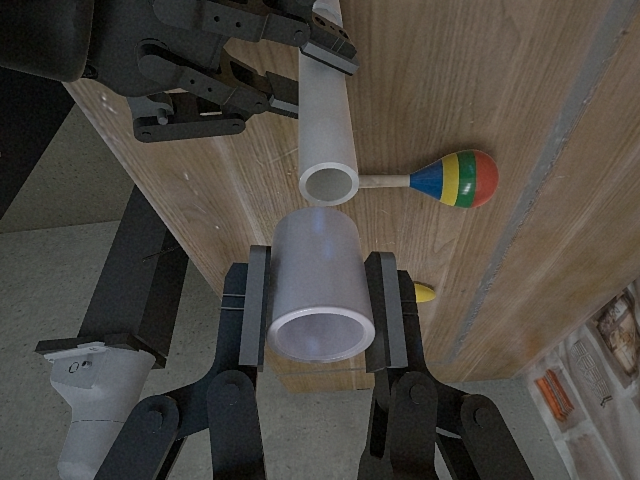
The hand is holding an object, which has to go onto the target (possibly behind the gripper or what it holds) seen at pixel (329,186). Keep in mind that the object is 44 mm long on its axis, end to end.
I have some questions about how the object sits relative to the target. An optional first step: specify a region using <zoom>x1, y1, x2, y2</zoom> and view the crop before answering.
<zoom>160, 70, 480, 390</zoom>
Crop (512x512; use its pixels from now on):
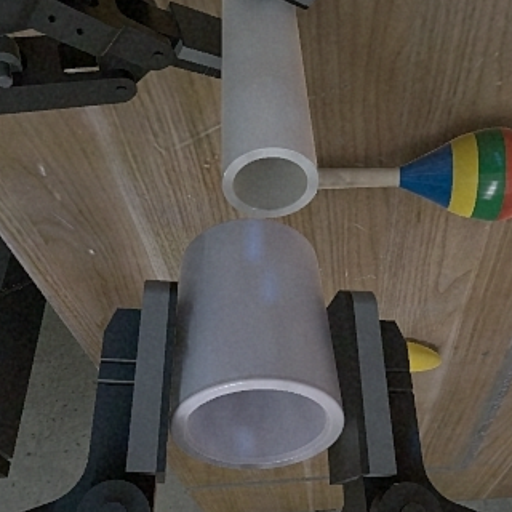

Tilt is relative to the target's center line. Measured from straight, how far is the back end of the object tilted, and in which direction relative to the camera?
7.9°, toward the camera

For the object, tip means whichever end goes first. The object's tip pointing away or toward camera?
away
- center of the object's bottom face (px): [249, 269]
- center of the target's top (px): [270, 185]
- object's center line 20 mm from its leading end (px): [252, 333]
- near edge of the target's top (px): [269, 148]
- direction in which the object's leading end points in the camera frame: [-0.05, -0.71, 0.70]
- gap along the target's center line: 28.0 mm
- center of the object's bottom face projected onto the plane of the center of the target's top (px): [245, 188]
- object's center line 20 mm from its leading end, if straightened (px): [251, 340]
